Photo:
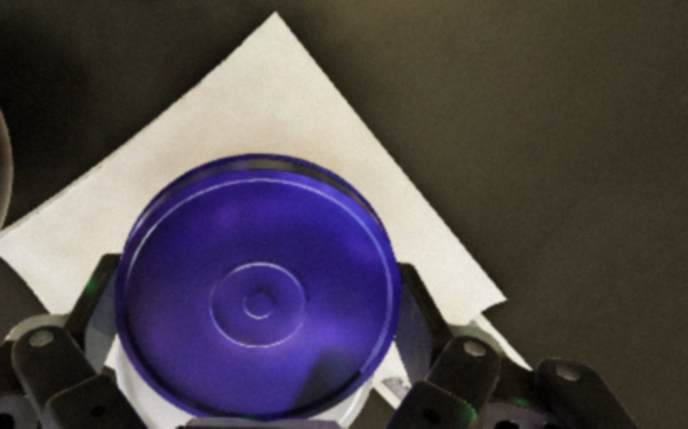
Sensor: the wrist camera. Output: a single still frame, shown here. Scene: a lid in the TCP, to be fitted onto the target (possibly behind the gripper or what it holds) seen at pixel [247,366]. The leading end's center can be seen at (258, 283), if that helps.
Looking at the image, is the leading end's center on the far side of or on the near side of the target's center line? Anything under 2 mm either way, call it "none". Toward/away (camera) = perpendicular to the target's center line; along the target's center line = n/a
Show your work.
Leading end at (258, 283), target at (247, 366)
Gap along the axis ≈ 1.0 mm
Pushed straight on, it lands at (258, 282)
Its miss has a component of 84.0 px to the near side
Scale that way ≈ 2.72 px/mm
Offset = 84.0 / 2.72 = 30.9 mm
So: Near side
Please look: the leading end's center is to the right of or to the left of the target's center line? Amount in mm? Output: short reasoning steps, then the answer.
Leading end at (258, 283), target at (247, 366)
Gap along the axis ≈ 1.0 mm
Pushed straight on, it lands at (258, 282)
Its miss has a component of 11.4 px right
Scale that way ≈ 3.06 px/mm
Offset = 11.4 / 3.06 = 3.7 mm
So: Right, 3.7 mm
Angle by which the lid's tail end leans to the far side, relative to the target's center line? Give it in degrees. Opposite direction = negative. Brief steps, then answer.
If it were straight, the lid would be seen about 32° from end-on
It's seen about 32° from end-on
Its tail end leans 32 - 32 = 0°
So: 0
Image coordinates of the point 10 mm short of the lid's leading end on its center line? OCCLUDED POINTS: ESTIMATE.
(259, 302)
